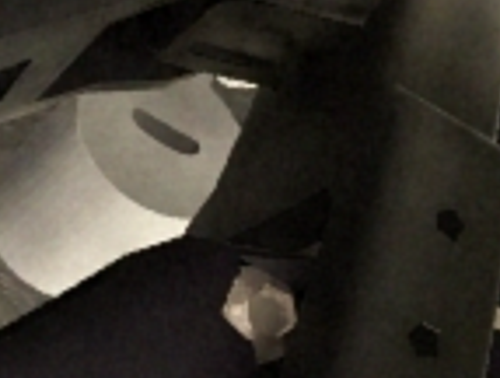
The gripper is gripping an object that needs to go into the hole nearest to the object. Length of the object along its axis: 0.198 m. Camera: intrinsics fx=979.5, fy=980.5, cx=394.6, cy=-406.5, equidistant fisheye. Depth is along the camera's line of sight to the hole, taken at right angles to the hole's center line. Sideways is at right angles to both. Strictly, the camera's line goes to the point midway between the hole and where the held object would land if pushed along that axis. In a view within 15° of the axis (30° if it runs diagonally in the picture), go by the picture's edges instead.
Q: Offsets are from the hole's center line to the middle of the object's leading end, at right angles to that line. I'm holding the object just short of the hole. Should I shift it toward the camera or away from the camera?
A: I should shift it toward the camera.
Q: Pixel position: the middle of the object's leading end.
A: (224, 80)
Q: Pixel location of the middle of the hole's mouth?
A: (165, 134)
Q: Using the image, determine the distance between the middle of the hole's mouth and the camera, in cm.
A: 18.4 cm
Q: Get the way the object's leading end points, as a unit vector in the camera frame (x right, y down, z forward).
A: [-0.62, 0.74, 0.28]
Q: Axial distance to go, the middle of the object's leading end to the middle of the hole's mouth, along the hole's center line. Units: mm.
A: 17 mm
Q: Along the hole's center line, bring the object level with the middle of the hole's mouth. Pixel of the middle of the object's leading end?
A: (175, 125)
